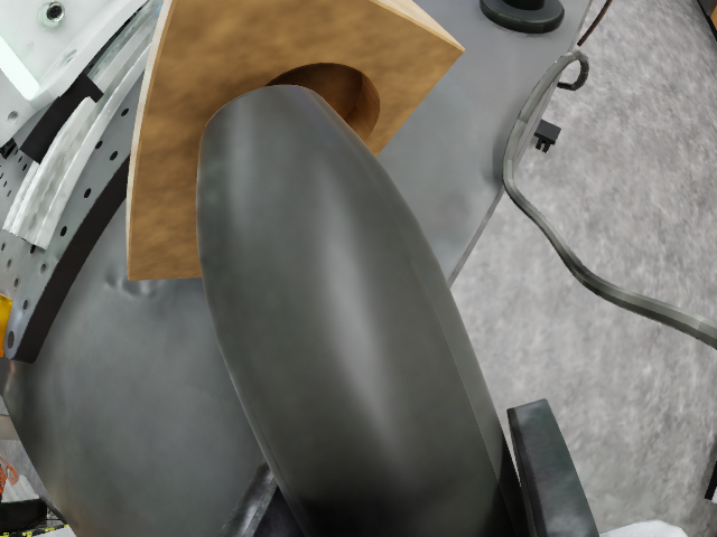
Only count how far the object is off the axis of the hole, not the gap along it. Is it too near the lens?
Yes
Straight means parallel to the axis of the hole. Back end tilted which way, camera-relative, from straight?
Away from the camera.
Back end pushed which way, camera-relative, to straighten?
Toward the camera.
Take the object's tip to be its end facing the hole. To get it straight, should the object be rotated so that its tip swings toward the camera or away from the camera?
Away from the camera
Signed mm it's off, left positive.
9.7 mm
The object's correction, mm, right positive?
9.7 mm
